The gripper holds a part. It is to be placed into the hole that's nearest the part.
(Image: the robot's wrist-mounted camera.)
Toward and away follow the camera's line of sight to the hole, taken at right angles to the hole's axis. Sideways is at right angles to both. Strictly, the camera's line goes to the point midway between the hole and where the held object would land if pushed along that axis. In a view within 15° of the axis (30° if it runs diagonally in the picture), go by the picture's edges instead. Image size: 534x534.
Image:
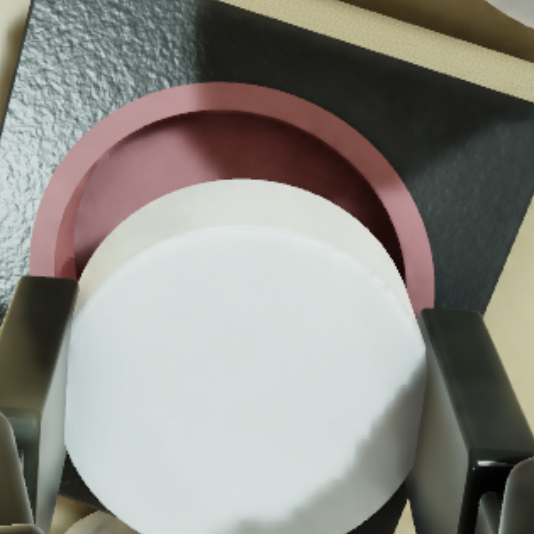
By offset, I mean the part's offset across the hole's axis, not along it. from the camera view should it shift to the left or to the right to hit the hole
to the left

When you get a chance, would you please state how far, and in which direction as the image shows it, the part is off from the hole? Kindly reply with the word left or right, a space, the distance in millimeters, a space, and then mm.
right 5.0 mm

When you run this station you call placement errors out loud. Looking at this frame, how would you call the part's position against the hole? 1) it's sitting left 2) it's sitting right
2

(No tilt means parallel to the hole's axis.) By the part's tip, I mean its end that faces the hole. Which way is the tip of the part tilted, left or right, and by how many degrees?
Left, 11 degrees

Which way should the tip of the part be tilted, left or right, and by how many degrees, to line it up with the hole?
Right, 11 degrees
